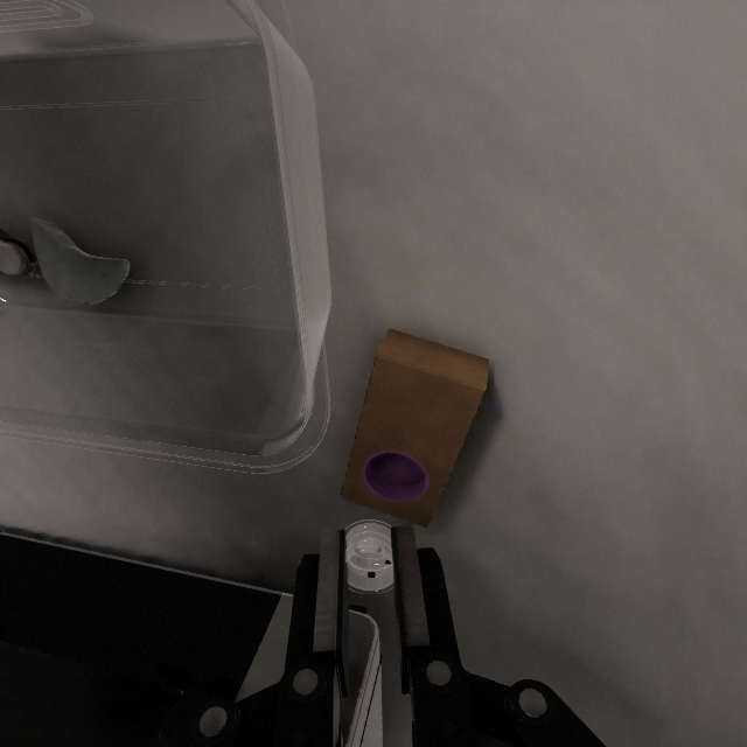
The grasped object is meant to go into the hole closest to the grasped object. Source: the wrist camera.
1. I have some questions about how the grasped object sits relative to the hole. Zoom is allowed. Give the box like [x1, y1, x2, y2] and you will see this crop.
[300, 420, 490, 610]
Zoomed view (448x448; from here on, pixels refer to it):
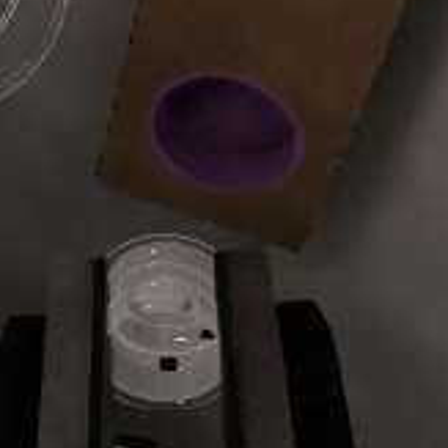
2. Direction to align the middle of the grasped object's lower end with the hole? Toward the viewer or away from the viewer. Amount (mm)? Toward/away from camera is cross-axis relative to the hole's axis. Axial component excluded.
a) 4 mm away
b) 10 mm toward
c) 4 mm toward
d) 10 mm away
c
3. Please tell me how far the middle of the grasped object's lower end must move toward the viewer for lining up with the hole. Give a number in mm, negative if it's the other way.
4
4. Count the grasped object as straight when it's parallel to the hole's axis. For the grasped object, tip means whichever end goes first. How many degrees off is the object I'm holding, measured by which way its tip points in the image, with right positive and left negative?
-10.0°
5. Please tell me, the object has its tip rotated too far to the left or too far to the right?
Too far to the left.
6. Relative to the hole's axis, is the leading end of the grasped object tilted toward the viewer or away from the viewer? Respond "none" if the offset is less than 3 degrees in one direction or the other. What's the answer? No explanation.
away
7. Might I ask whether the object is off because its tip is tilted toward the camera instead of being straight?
No
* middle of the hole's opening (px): [223, 134]
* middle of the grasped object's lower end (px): [167, 285]
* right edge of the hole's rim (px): [293, 157]
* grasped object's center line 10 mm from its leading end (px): [163, 347]
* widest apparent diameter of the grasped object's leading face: 149 px
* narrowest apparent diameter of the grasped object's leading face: 108 px
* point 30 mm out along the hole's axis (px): [175, 296]
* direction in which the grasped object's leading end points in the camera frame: [0.05, -0.46, 0.89]
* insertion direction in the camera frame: [0.24, -0.50, 0.83]
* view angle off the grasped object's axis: 46.1 degrees
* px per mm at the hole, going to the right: 6.9
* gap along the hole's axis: 26 mm
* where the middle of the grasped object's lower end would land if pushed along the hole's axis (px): [210, 148]
